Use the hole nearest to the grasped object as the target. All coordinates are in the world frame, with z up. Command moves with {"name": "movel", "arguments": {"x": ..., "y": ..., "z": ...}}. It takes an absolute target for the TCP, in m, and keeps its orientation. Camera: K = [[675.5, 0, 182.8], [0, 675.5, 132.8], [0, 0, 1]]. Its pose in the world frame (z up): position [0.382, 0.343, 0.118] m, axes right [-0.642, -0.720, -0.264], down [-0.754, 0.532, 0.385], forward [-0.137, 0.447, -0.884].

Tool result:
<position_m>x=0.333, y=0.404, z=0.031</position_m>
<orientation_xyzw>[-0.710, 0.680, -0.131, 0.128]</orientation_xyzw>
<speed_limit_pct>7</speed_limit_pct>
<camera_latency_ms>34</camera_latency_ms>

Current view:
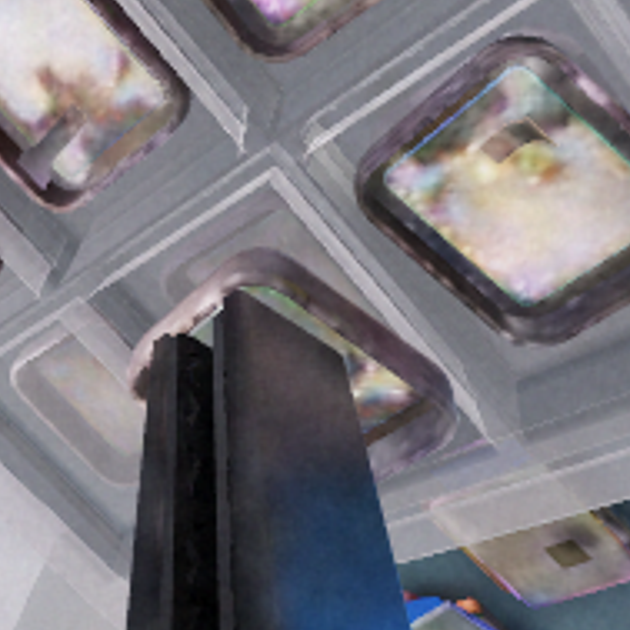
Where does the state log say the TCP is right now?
x=0.333, y=0.404, z=0.031
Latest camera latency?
34 ms
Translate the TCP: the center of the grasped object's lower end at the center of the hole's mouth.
{"name": "movel", "arguments": {"x": 0.329, "y": 0.411, "z": 0.026}}
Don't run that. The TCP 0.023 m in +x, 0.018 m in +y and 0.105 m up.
{"name": "movel", "arguments": {"x": 0.356, "y": 0.422, "z": 0.136}}
